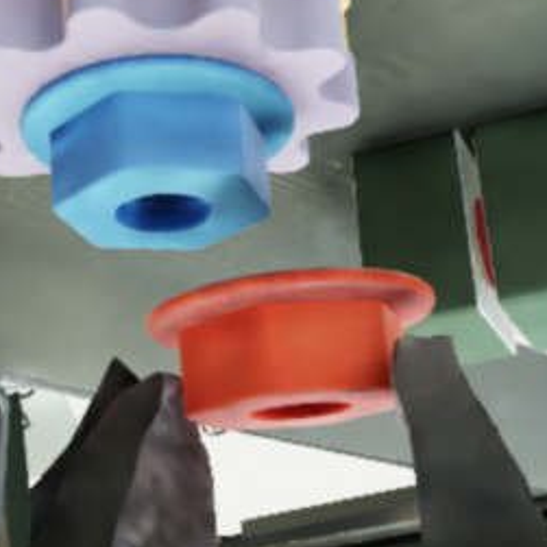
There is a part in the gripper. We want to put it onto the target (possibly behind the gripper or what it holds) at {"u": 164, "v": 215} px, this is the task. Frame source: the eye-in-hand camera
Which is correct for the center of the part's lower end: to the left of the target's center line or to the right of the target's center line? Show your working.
Leading end at (289,305), target at (164,215)
Gap along the axis ≈ 13.5 mm
Pushed straight on, it lands at (280,201)
Its miss has a component of 116.8 px right
Scale that way ≈ 8.1 px/mm
Offset = 116.8 / 8.1 = 14.4 mm
Answer: right
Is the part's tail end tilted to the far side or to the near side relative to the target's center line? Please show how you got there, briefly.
Leading end at (289,305)
10 mm back along its center line: (297,386)
If it were straight, that would be at (296,385)
The difference has a component of 2.0 px to the far side
At about 2.22 px/mm, that's 2.0 / 2.22 = 0.9 mm
Its tail end leans asin(0.9 / 10) = 5° that way, so its leading end points to the near side
Answer: far side
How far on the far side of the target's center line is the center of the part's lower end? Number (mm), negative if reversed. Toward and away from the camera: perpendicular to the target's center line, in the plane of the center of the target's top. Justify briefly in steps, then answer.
Leading end at (289,305), target at (164,215)
Gap along the axis ≈ 13.5 mm
Pushed straight on, it lands at (280,201)
Its miss has a component of 6.0 px to the near side
Scale that way ≈ 3.24 px/mm
Offset = 6.0 / 3.24 = 1.9 mm
Answer: -1.9
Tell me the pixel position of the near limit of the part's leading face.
(294,266)
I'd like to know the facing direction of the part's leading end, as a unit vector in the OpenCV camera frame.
[-0.10, -0.97, 0.20]
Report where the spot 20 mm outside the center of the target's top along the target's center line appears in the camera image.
(173,370)
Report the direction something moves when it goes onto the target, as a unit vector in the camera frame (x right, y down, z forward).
[-0.08, -0.95, 0.29]
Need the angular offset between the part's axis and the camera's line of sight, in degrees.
76
